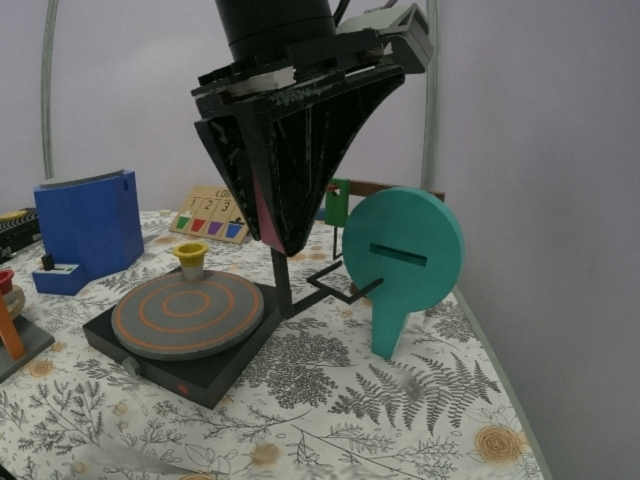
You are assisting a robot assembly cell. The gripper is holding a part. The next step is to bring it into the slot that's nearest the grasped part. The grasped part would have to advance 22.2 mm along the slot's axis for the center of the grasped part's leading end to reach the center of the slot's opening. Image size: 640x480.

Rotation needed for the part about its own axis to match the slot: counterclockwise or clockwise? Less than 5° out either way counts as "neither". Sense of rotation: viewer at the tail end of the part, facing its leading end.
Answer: neither
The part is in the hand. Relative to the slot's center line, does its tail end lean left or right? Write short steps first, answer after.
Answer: Leading end at [361, 270]
50 mm back along its center line: [315, 297]
If it were straight, that would be at [327, 295]
The difference has a component of 14.3 px left
At about 1.26 px/mm, that's 14.3 / 1.26 = 11.3 mm
Its tail end leans asin(11.3 / 50) = 13° that way, so its leading end points right
Answer: Left
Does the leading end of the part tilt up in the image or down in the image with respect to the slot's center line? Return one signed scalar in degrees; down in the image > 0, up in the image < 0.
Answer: -7
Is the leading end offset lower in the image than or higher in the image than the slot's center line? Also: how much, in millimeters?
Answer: 11.1 mm lower
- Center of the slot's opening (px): [397, 254]
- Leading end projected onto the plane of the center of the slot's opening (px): [372, 261]
